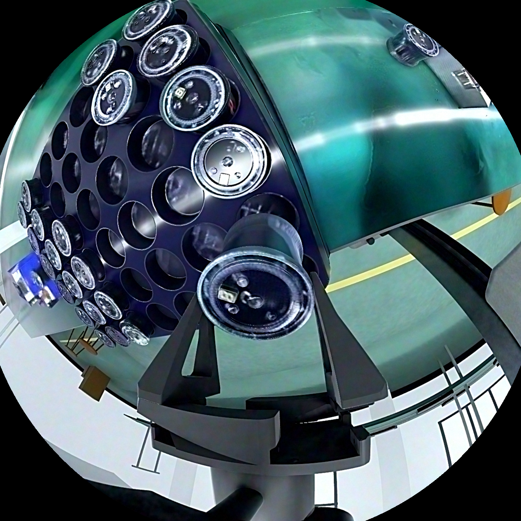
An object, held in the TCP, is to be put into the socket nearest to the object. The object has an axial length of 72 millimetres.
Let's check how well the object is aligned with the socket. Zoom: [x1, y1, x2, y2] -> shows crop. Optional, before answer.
[190, 130, 390, 330]
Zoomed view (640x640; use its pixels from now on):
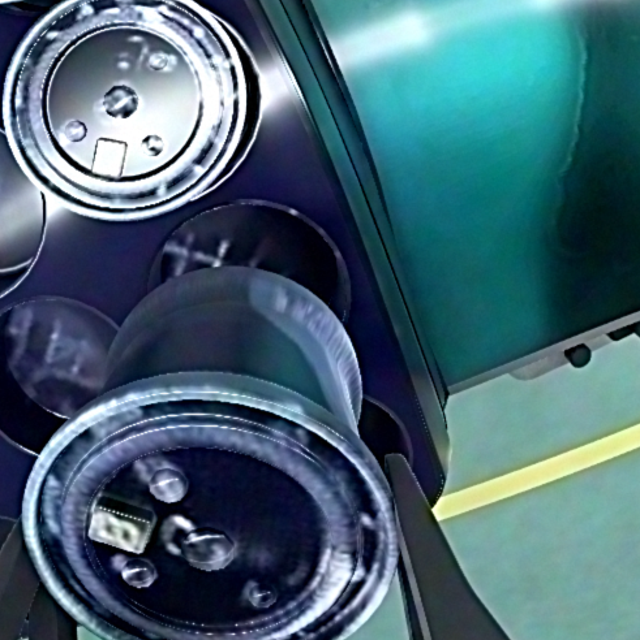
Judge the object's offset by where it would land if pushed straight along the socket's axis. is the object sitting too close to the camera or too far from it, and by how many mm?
too far from the camera, 5.4 mm
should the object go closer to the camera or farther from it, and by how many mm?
closer to the camera, 5.4 mm
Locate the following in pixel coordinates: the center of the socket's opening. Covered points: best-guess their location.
(244, 301)
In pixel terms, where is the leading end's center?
(233, 384)
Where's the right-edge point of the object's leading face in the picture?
(355, 400)
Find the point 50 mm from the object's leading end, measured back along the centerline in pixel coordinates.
(216, 489)
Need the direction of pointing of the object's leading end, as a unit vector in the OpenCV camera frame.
[0.08, -0.50, 0.86]
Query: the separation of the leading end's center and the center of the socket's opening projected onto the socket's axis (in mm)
56.2 mm
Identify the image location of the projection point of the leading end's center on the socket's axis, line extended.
(237, 367)
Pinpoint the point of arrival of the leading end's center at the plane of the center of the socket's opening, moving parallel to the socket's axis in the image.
(241, 315)
